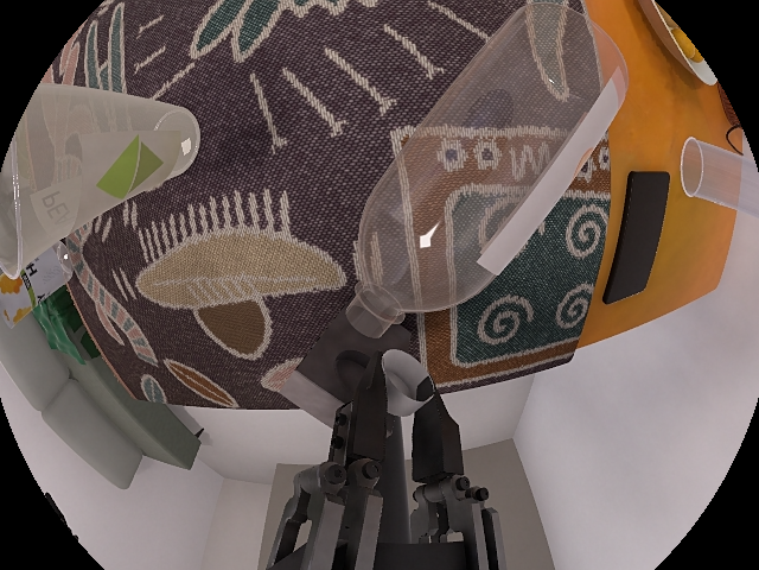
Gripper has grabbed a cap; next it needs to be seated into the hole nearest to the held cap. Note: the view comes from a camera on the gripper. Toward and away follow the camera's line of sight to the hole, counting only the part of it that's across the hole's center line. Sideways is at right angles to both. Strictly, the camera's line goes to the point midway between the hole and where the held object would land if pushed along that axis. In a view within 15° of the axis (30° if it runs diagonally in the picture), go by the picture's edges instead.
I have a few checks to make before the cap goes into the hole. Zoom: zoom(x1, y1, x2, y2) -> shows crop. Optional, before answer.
zoom(270, 290, 470, 490)
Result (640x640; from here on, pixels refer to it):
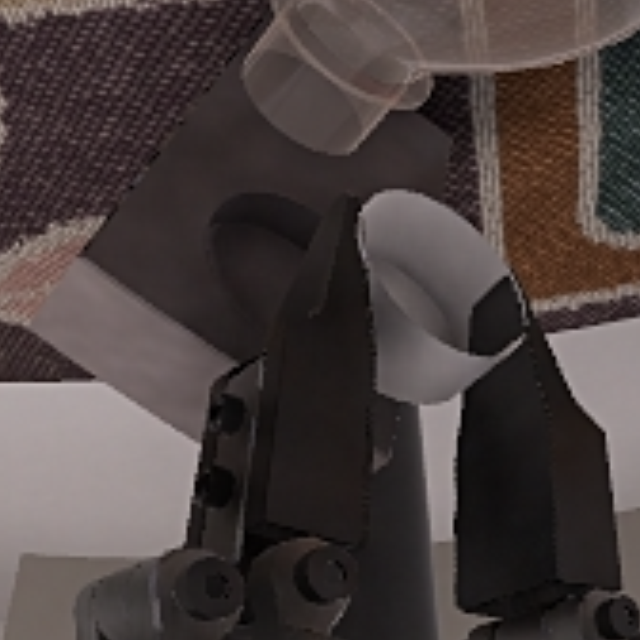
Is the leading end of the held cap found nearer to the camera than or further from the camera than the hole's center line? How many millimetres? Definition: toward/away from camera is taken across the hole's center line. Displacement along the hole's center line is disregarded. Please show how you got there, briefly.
Leading end at x=387, y=324, hole at x=298, y=272
Gap along the axis ≈ 7.0 mm
Pushed straight in, it lands at x=362, y=346
Its miss has a component of 7.8 px nearer to the camera
Scale that way ≈ 3.7 px/mm
Offset = 7.8 / 3.7 = 2.1 mm
Answer: Nearer, 2.1 mm
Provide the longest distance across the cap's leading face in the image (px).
197 px
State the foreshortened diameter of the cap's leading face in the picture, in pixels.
117 px
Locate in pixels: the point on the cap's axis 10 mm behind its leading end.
x=425, y=290
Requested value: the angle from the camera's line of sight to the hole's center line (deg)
51°
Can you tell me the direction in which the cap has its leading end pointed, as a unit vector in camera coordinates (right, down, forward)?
[-0.57, 0.73, 0.36]
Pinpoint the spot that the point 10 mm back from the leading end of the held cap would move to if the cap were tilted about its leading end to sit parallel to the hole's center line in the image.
x=425, y=290
